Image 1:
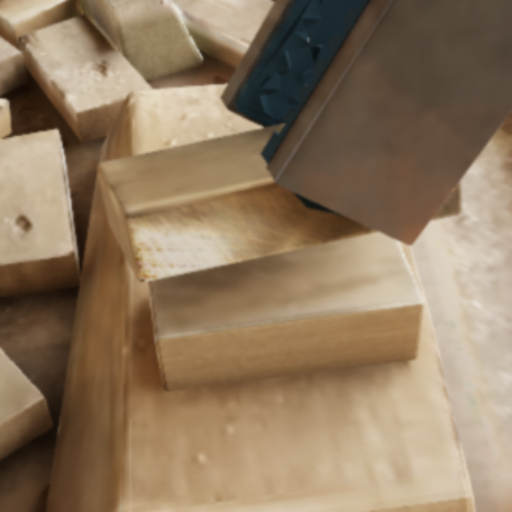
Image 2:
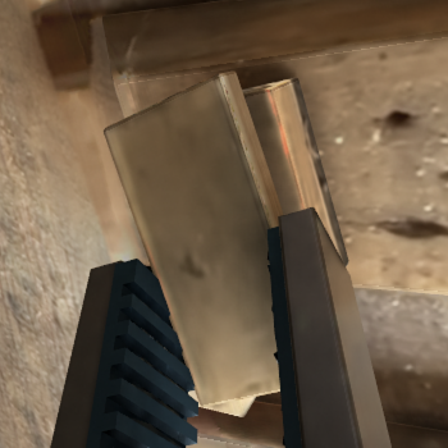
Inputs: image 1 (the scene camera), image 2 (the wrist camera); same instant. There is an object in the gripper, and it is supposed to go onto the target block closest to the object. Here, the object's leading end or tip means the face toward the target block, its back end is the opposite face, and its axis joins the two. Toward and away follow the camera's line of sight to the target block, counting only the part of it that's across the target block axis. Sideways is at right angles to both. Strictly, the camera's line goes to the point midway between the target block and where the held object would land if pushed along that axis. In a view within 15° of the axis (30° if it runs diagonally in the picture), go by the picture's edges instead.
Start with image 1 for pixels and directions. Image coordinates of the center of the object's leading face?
(273, 221)
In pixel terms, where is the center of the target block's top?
(273, 268)
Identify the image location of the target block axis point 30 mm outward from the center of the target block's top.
(268, 131)
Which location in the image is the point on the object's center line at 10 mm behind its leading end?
(266, 167)
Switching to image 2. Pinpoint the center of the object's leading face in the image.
(225, 221)
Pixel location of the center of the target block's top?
(248, 199)
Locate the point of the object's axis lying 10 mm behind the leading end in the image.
(211, 241)
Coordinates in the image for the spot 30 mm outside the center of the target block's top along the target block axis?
(163, 270)
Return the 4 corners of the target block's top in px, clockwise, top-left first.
(171, 108), (271, 84), (331, 298), (227, 301)
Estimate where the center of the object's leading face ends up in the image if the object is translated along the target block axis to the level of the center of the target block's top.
(250, 201)
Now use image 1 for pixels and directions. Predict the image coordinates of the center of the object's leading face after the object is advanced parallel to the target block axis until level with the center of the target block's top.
(275, 266)
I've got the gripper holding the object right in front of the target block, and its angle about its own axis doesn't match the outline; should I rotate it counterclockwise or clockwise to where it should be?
Rotate it 4° clockwise.
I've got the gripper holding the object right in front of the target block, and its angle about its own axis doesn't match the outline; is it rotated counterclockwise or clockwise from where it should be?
It's rotated 4° counterclockwise from where it should be.
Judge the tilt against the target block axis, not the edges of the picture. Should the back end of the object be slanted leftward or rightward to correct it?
It should be slanted rightward.
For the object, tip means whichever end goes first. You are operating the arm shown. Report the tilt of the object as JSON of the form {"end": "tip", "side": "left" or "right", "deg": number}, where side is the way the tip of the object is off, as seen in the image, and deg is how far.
{"end": "tip", "side": "right", "deg": 5}
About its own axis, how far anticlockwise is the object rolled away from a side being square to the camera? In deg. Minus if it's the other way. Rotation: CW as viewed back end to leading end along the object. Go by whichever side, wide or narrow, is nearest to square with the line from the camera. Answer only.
11
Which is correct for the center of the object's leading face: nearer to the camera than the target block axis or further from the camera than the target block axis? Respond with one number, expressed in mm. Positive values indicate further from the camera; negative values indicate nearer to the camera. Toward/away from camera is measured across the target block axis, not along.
0.5
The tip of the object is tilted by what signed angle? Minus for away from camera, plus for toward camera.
+16°
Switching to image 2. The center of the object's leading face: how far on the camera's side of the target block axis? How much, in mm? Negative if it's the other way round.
0.2
